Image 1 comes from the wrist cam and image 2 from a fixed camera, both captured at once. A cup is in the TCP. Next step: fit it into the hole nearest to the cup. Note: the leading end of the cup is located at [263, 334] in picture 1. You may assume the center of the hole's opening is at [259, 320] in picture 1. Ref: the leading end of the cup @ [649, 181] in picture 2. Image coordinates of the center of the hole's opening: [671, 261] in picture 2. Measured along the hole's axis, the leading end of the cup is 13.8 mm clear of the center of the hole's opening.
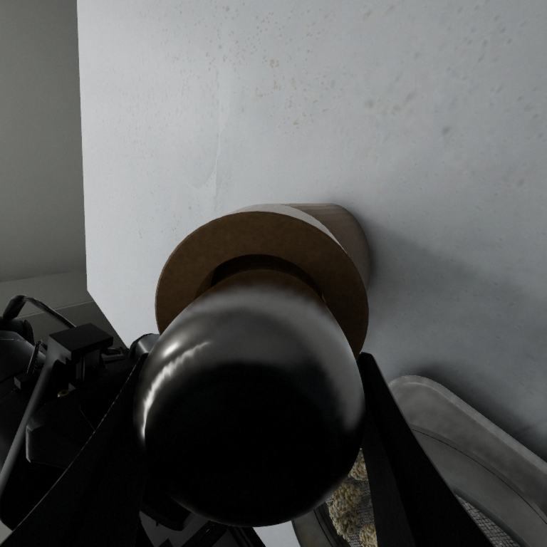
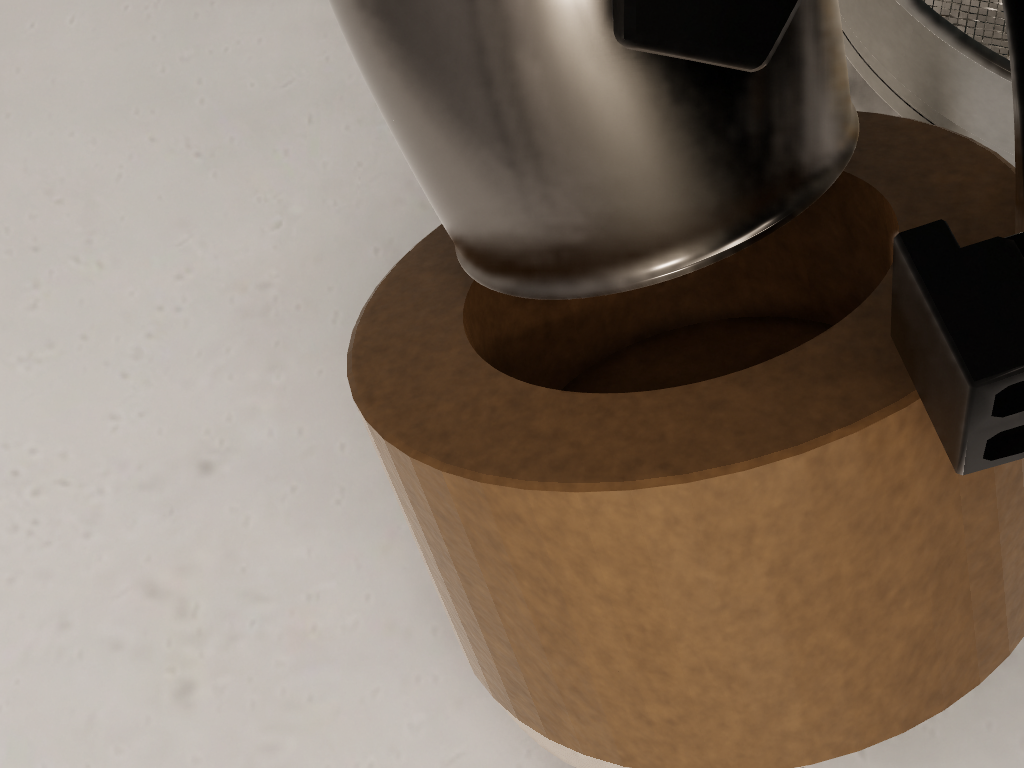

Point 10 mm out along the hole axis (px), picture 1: [257, 329]
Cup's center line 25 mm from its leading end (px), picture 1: [259, 358]
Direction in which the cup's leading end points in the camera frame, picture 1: [0.04, -0.21, 0.98]
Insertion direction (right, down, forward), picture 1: [0.07, -0.29, 0.95]
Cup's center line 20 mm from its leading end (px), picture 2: [613, 74]
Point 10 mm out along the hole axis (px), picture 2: [659, 210]
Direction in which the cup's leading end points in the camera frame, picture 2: [0.35, 0.78, 0.52]
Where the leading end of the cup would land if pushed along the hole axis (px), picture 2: [666, 251]
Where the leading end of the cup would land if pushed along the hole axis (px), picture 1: [266, 321]

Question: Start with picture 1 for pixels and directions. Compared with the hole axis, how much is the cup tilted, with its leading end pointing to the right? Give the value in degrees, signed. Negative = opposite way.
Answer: 0

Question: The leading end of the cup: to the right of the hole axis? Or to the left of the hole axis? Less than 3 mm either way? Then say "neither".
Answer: Right

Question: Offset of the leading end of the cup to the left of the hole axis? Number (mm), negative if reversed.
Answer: -3.8

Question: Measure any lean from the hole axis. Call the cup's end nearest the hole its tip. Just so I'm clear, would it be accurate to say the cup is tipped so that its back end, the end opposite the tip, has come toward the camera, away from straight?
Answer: Yes
